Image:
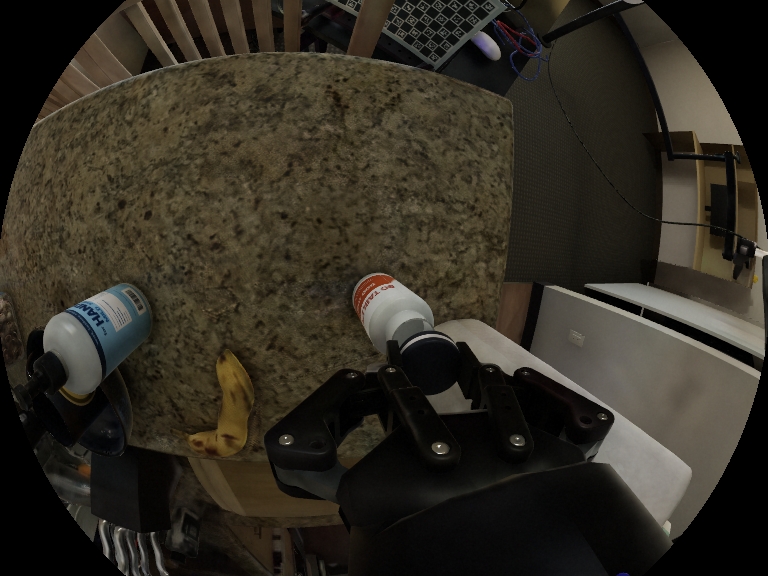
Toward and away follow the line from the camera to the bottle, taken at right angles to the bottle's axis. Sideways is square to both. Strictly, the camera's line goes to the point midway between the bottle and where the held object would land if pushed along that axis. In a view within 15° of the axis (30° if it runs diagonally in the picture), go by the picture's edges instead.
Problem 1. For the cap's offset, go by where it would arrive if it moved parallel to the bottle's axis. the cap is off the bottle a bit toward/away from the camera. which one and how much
away, 8.2 mm
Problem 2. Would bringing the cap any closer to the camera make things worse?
No
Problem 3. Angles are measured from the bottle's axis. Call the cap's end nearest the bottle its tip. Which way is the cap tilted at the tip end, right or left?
Right
